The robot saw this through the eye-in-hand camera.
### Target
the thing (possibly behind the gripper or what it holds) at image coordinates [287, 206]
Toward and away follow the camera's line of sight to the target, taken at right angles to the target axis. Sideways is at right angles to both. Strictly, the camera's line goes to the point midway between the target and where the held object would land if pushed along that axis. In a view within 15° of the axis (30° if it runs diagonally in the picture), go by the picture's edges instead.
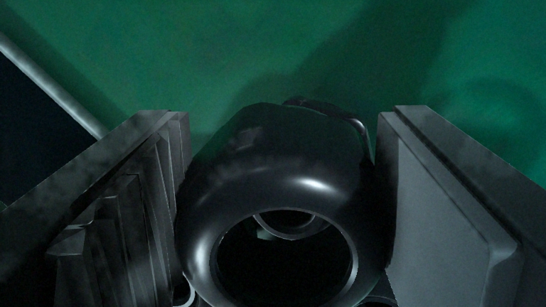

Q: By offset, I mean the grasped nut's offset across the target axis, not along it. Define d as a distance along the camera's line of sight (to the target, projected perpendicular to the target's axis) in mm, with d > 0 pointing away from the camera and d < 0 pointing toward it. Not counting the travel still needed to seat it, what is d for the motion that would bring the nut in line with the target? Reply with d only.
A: 10.9

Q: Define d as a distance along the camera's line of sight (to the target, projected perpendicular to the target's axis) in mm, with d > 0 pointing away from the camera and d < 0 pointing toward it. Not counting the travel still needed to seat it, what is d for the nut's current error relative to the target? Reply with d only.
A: -10.9

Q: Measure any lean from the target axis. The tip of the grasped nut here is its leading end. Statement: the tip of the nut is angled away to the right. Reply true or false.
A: false
